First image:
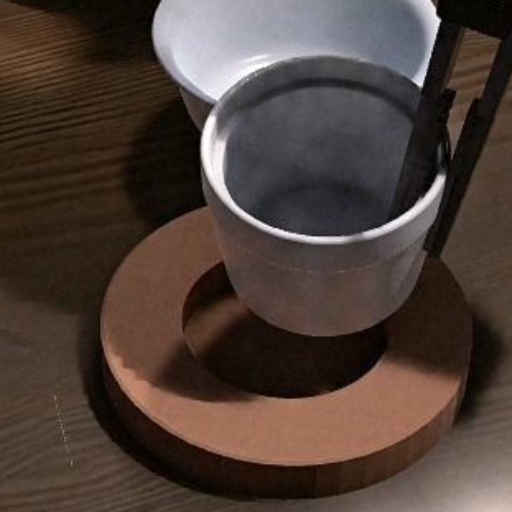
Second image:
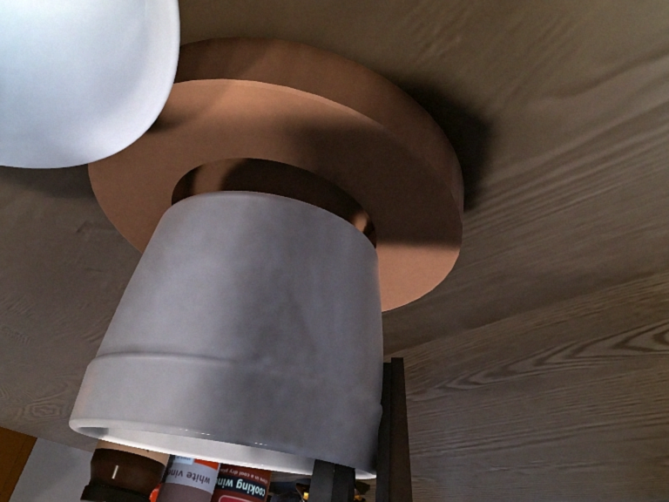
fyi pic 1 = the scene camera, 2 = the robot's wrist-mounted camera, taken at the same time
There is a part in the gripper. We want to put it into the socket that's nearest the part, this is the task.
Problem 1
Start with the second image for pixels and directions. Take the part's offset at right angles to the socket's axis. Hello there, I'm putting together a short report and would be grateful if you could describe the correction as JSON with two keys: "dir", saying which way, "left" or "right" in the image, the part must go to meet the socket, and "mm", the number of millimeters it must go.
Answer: {"dir": "left", "mm": 0.6}
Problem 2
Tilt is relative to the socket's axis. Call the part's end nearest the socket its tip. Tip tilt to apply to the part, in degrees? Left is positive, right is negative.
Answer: -3.5°
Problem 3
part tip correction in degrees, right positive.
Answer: 3.5
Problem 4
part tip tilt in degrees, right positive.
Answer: -3.5
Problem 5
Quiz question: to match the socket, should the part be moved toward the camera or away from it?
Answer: Away from it
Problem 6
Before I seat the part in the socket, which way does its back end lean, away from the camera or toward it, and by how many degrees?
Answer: Away from the camera, by 7.7 degrees.
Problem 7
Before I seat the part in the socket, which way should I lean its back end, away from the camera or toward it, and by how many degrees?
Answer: Toward the camera, by 7.7 degrees.
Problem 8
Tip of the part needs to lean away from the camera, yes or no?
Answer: Yes
